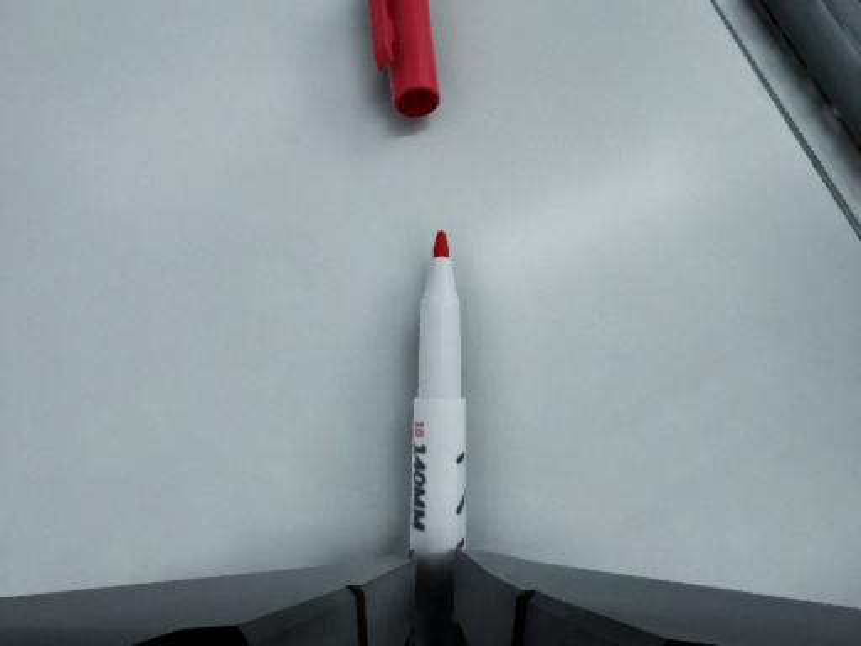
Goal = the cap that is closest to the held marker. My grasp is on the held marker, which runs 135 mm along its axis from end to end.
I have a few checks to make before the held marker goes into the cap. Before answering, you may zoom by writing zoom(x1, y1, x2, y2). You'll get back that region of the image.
zoom(200, 0, 670, 470)
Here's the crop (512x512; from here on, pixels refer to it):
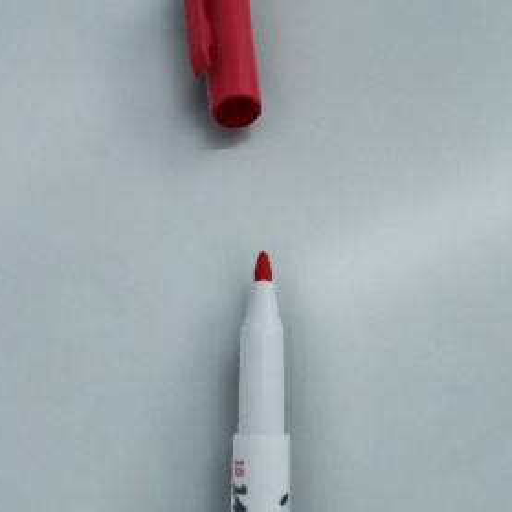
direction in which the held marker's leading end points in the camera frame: [0.01, -0.98, 0.18]
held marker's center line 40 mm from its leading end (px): (261, 461)
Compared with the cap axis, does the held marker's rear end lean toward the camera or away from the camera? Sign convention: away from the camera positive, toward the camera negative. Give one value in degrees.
-4
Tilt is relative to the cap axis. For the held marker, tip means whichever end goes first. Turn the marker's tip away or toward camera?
toward
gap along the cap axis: 31.9 mm
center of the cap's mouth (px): (236, 112)
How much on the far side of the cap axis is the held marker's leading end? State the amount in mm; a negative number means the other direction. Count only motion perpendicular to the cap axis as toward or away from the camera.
-2.7
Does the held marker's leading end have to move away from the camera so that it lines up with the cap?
yes
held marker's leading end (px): (263, 251)
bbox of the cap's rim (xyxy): [215, 96, 258, 127]
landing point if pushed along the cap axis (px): (243, 102)
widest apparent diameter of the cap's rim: 44 px
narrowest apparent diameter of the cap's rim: 30 px
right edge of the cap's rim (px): (258, 109)
